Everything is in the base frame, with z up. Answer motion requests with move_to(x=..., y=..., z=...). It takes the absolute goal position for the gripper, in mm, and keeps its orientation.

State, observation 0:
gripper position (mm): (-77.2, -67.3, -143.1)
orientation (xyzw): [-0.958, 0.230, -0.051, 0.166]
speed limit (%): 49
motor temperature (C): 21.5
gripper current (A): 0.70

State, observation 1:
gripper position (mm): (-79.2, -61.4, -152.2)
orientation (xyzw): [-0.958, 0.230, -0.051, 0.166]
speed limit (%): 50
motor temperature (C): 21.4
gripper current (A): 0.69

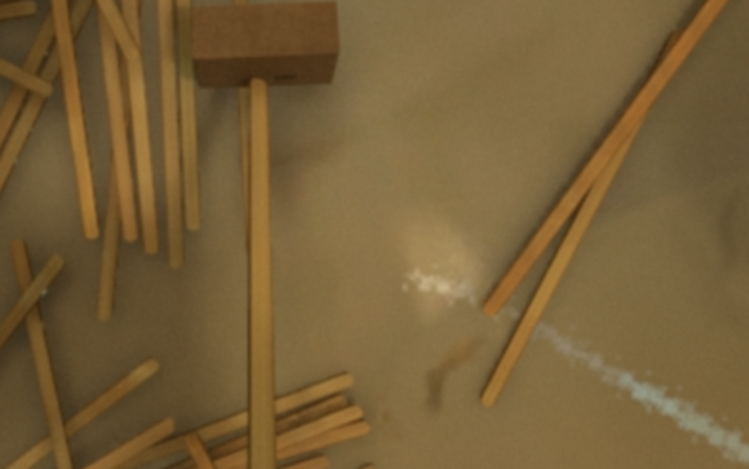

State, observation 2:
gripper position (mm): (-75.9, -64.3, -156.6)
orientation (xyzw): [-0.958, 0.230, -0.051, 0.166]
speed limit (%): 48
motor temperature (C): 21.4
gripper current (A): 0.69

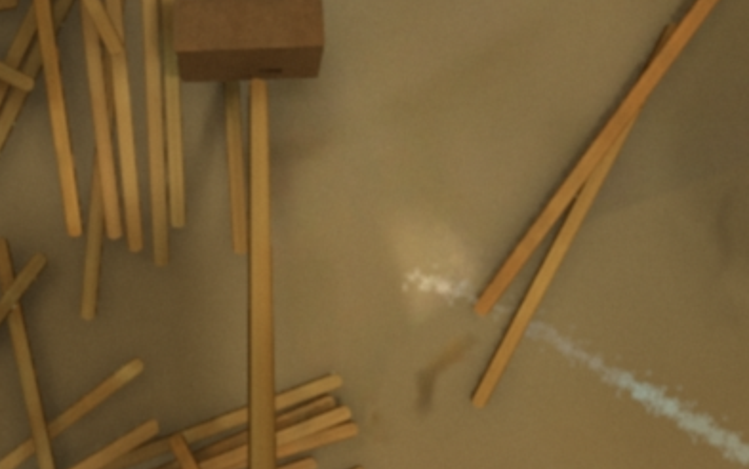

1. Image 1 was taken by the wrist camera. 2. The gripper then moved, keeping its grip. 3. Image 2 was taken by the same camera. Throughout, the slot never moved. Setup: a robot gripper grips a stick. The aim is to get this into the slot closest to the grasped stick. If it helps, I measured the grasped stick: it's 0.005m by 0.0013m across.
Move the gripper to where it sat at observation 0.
move_to(x=-77.2, y=-67.3, z=-143.1)
